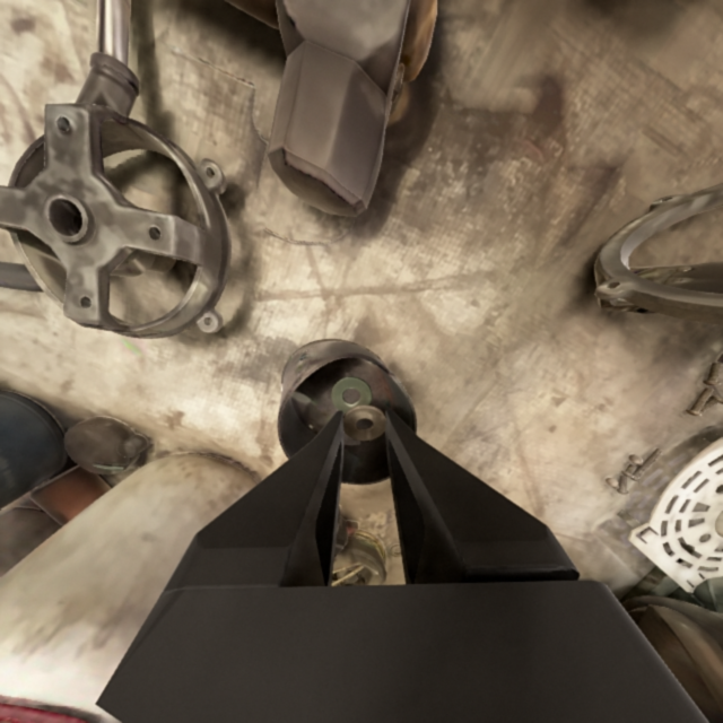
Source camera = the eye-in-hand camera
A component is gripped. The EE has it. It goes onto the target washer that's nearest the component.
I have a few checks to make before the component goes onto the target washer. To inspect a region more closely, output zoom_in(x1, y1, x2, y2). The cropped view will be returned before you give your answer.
zoom_in(310, 340, 430, 460)
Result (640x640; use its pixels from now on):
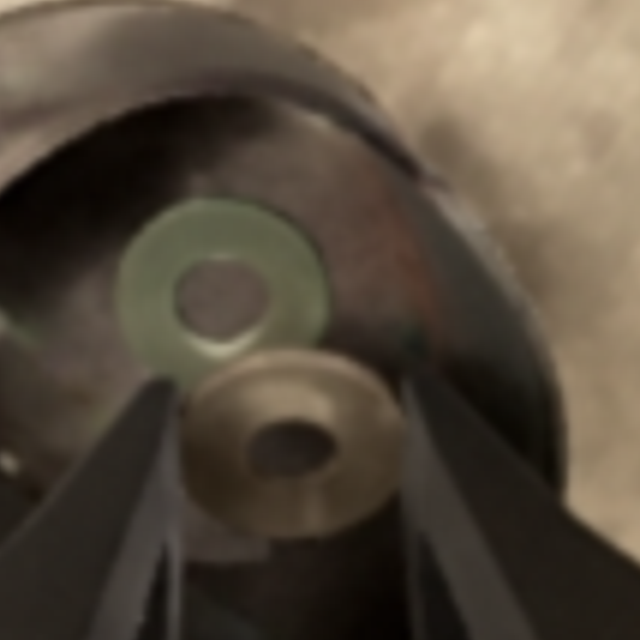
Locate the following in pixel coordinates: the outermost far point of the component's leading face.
[286, 524]
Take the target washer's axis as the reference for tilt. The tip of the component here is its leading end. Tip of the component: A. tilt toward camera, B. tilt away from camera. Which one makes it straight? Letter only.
B
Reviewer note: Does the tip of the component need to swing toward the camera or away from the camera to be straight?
The tip needs to swing 12° away from the camera.
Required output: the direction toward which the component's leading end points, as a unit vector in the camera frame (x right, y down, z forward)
[-0.02, -0.49, 0.87]
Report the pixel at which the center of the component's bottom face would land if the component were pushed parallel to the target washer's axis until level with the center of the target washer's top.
[287, 317]
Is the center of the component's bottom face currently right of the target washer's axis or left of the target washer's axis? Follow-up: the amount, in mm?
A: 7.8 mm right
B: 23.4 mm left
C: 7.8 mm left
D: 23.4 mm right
A
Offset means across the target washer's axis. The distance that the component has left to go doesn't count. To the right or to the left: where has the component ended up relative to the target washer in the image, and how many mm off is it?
To the right, 7.8 mm
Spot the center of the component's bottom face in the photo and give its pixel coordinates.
[290, 440]
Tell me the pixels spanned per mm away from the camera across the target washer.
7.6
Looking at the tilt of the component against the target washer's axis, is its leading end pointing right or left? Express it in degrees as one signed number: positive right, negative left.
-1
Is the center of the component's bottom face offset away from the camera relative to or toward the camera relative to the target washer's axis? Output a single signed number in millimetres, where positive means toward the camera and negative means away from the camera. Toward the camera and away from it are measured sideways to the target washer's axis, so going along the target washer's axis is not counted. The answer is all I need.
-1.8
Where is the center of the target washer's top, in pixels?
[223, 302]
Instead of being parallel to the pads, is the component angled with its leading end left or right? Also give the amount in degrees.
Can't tell exactly from this view: somewhere between 56° left and 13° right. I'd look again from closer, or from another side.
